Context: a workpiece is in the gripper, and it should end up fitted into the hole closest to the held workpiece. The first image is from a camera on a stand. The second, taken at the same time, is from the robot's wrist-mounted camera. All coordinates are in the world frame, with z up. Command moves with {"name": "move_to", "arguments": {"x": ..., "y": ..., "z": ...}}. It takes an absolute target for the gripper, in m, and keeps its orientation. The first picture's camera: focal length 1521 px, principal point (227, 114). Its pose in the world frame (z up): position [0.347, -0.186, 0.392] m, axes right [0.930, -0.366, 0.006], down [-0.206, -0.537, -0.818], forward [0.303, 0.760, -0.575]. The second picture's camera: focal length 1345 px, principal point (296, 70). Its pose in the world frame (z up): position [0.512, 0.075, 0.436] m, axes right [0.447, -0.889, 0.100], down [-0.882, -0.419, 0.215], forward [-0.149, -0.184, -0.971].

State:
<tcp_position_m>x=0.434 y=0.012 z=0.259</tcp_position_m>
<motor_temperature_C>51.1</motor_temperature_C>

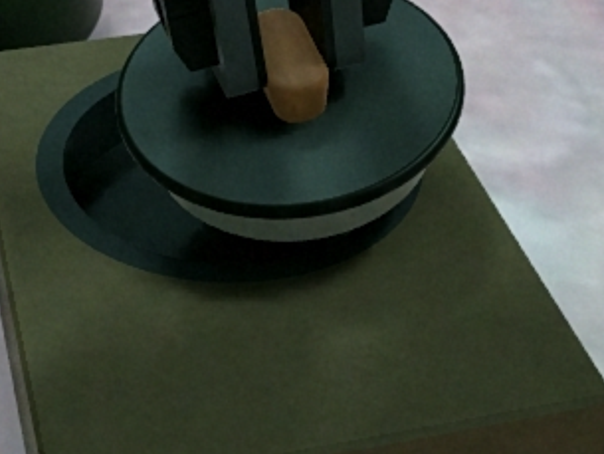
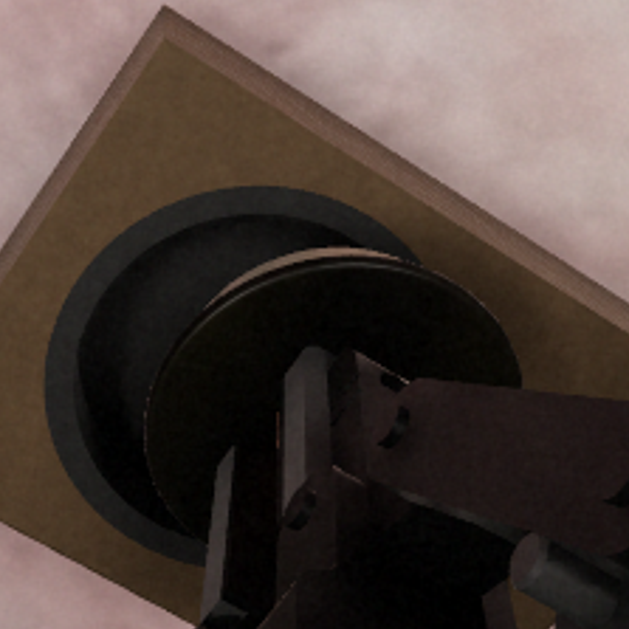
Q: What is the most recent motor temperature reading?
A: 51.1 C
